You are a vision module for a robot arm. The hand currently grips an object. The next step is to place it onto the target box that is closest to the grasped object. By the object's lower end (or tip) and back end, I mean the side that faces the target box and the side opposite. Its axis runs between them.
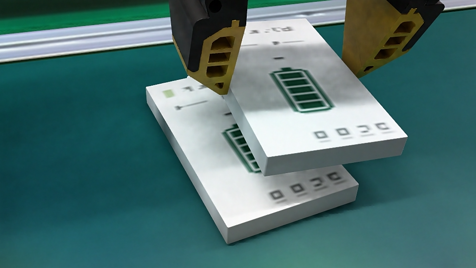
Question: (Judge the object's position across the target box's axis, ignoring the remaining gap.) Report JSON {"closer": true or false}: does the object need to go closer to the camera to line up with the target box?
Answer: {"closer": true}
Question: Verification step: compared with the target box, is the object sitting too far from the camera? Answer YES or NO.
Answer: YES
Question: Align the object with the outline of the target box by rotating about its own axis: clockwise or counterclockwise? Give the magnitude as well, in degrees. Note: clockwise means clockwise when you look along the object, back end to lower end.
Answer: counterclockwise, 7 degrees
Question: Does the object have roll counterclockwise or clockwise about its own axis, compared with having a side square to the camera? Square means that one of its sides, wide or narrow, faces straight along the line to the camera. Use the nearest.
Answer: counterclockwise
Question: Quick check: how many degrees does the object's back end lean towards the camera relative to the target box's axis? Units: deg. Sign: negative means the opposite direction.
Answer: -1
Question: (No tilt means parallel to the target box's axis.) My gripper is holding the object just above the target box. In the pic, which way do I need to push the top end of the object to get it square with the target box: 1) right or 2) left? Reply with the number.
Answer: 2
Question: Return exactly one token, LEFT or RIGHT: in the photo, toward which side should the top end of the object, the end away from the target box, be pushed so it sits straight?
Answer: LEFT
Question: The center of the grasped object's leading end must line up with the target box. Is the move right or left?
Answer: left
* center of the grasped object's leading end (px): (286, 92)
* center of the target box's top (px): (241, 130)
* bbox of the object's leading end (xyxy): [195, 34, 401, 177]
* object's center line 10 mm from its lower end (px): (289, 78)
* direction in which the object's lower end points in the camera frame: [-0.10, 0.78, 0.62]
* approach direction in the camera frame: [-0.04, 0.78, 0.63]
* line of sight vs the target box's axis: 51 degrees
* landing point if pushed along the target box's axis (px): (283, 119)
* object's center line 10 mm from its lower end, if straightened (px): (288, 78)
